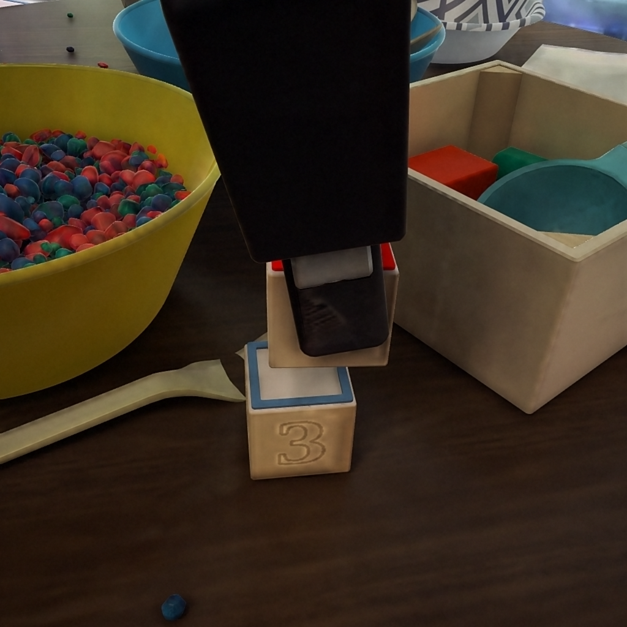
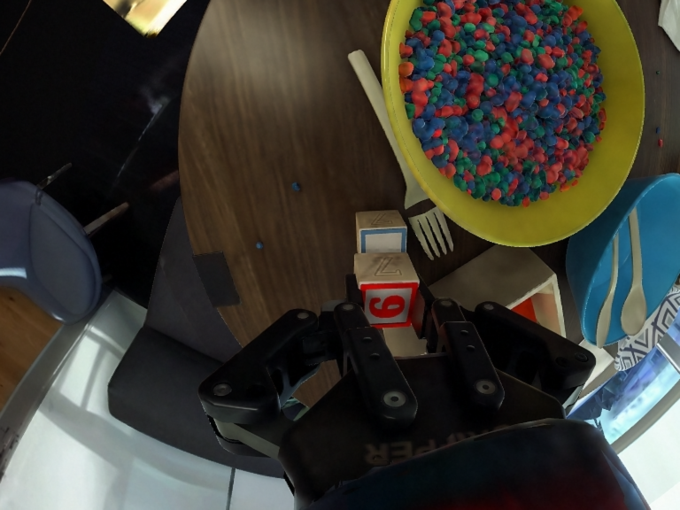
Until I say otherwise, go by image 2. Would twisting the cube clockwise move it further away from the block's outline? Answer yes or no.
Yes
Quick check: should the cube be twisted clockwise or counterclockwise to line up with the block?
counterclockwise
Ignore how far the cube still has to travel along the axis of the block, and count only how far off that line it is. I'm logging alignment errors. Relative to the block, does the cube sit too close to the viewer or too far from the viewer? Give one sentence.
It sits too far from the viewer.
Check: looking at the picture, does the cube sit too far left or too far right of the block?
Too far left
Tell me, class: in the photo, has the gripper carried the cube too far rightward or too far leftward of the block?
It has carried it too far leftward.
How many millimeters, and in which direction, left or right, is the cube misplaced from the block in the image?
6.9 mm, left
